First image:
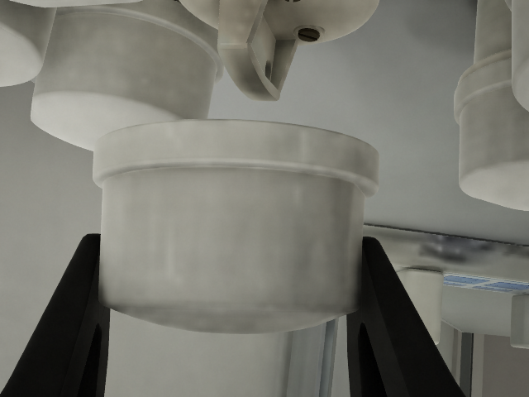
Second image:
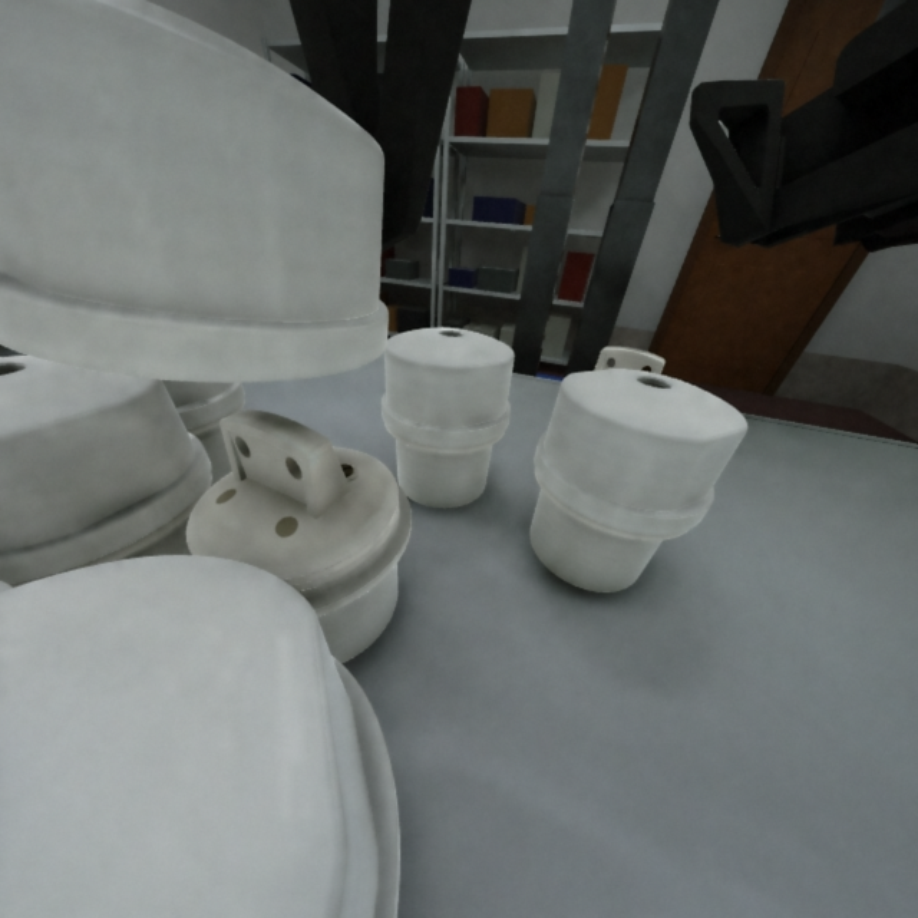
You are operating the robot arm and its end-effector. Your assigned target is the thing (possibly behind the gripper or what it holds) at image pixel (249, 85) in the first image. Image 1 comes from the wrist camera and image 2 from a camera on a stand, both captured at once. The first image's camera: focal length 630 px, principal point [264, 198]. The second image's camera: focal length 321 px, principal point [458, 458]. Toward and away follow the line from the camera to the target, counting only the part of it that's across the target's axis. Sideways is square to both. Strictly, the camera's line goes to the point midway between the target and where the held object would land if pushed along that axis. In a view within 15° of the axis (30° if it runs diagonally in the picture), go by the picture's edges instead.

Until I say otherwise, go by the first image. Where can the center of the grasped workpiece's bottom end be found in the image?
[238, 156]

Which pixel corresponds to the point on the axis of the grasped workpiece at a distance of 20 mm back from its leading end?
[234, 267]

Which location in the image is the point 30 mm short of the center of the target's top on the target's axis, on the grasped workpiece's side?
[229, 235]

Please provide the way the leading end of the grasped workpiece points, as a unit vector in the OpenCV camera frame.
[0.03, -0.99, 0.15]

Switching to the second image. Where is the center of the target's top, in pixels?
[272, 422]

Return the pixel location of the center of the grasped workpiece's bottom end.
[232, 322]

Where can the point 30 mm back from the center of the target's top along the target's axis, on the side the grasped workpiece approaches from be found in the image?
[216, 224]

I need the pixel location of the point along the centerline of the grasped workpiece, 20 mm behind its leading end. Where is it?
[205, 166]

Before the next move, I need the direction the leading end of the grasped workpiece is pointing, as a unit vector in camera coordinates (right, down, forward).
[-0.20, 0.82, 0.54]

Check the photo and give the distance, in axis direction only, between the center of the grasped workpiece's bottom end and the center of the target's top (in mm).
16.5 mm

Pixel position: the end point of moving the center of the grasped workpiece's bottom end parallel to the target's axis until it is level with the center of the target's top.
[259, 411]

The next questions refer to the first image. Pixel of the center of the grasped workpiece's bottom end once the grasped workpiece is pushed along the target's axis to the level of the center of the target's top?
[249, 73]

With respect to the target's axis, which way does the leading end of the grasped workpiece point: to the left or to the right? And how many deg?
left, 6°

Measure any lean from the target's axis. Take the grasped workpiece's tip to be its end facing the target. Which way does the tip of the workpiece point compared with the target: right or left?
Left

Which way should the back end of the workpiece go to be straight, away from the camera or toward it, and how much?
Toward the camera, 5 degrees.

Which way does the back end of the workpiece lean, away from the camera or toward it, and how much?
Away from the camera, 5 degrees.

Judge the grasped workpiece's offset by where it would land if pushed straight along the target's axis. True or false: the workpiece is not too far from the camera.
True

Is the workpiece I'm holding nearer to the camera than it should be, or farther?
It's nearer than it should be.

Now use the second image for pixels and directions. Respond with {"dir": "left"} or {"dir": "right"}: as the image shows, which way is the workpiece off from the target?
{"dir": "left"}

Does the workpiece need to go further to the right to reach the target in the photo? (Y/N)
Y
